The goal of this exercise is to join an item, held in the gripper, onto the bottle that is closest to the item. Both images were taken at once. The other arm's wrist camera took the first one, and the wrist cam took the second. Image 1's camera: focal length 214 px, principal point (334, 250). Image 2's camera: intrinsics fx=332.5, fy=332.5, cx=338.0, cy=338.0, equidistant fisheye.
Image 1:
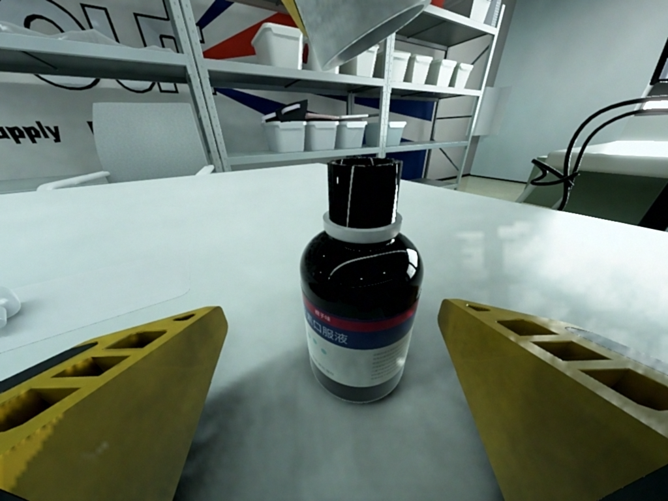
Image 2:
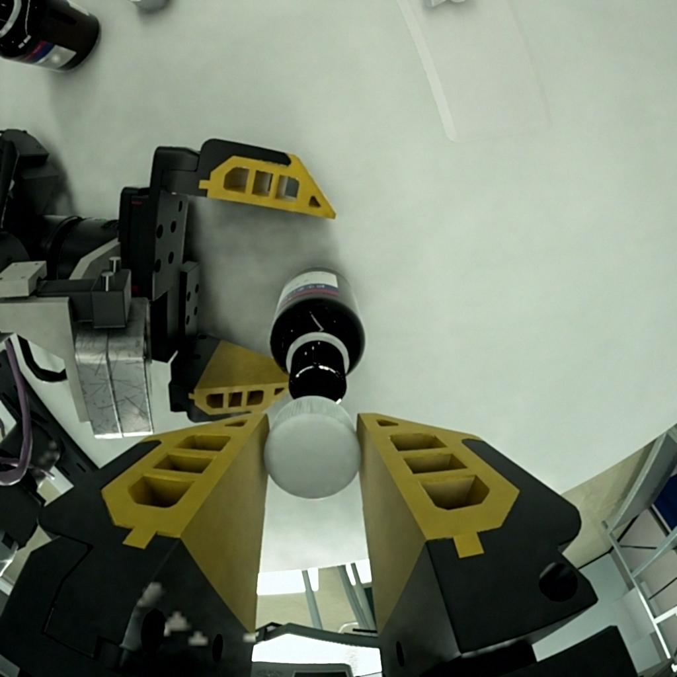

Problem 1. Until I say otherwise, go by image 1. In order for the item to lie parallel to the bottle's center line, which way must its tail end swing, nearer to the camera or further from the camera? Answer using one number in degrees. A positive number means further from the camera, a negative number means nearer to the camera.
8
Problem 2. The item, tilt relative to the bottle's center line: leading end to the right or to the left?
Right
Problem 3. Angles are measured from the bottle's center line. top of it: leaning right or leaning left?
left
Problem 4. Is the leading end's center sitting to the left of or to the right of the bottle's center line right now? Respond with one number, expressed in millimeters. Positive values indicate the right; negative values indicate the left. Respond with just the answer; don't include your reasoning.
0.5
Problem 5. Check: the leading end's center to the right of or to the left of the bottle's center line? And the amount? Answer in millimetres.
0.5 mm right
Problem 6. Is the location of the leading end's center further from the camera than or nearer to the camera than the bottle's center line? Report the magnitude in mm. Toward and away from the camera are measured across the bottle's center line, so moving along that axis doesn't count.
1.5 mm nearer
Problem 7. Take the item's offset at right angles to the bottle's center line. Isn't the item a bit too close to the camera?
Yes
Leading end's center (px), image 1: (371, 40)
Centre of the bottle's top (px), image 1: (364, 161)
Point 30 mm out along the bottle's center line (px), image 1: (369, 29)
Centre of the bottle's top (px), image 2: (317, 387)
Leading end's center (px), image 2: (312, 435)
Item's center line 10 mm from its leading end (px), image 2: (312, 447)
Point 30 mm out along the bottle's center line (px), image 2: (317, 441)
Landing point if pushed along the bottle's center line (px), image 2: (313, 387)
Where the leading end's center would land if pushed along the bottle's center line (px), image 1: (365, 161)
